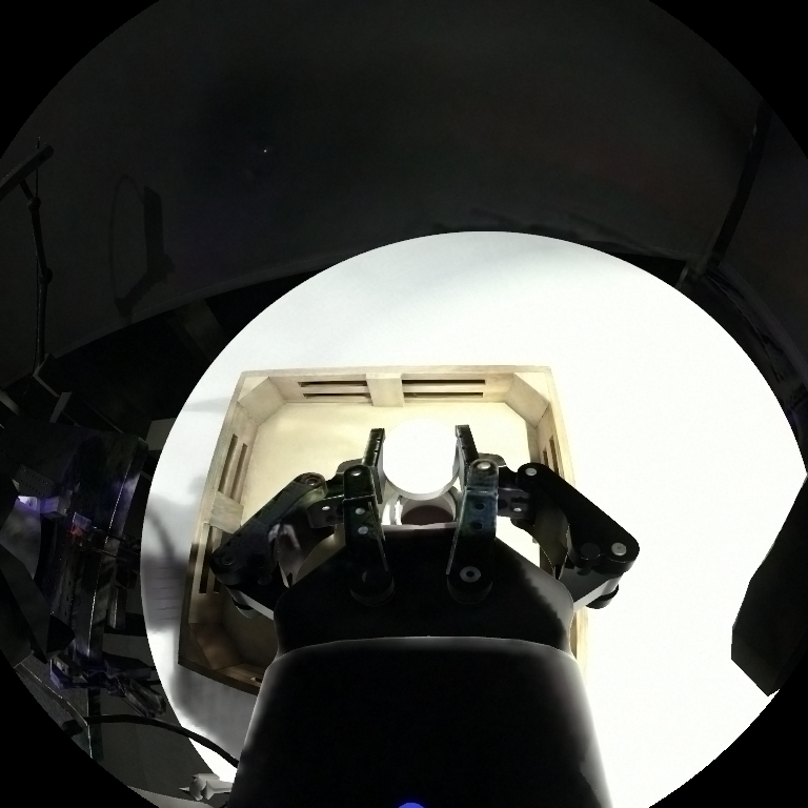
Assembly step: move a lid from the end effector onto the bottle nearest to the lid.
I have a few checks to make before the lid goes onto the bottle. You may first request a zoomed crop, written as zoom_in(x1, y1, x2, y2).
zoom_in(290, 370, 510, 590)
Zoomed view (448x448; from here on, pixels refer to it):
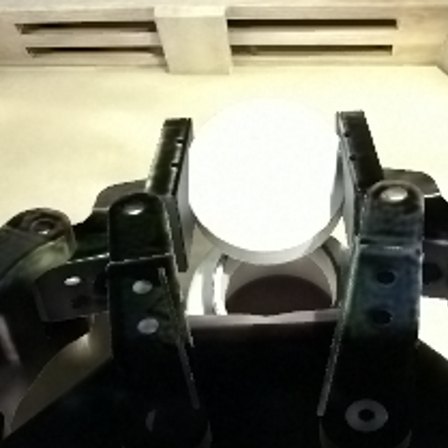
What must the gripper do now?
Move the lid 0.7 mm right and 20.8 mm closer to the camera. Then slide it straight on.
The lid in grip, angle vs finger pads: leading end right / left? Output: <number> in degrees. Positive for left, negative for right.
-0.2
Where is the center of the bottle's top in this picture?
(278,285)
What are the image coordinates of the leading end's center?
(267,187)
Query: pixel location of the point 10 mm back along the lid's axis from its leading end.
(265,172)
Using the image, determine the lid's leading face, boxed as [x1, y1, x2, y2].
[188, 117, 346, 264]
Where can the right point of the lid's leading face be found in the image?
(346,180)
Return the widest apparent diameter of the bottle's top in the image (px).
131
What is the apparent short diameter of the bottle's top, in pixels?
123
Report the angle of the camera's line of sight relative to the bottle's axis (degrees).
13.8
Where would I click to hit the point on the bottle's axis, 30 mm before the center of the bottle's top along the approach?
(275,253)
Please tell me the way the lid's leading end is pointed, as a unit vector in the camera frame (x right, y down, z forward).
[0.08, 0.52, 0.85]
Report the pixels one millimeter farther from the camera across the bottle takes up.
3.6
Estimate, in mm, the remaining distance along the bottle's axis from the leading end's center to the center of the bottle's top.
Hard to tell when looking along the axis: about 17 to 36 mm. A side view would settle it.
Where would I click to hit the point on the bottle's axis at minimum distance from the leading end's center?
(276,266)
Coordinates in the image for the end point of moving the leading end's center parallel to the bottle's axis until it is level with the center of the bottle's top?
(269,213)
